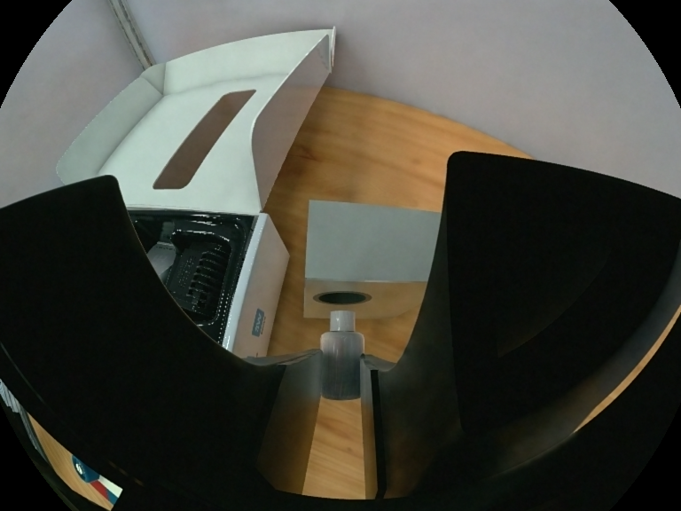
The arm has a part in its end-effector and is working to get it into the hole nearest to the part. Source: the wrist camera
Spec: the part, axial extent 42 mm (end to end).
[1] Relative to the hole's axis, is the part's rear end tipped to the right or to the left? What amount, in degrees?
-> 1° left

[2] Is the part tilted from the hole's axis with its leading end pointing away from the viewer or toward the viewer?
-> Toward

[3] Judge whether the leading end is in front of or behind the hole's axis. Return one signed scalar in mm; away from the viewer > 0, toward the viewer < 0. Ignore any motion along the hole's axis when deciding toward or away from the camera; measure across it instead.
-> +4
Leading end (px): [342, 312]
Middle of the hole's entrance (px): [342, 298]
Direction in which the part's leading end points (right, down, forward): [0.01, -0.94, 0.34]
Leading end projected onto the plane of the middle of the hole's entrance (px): [342, 300]
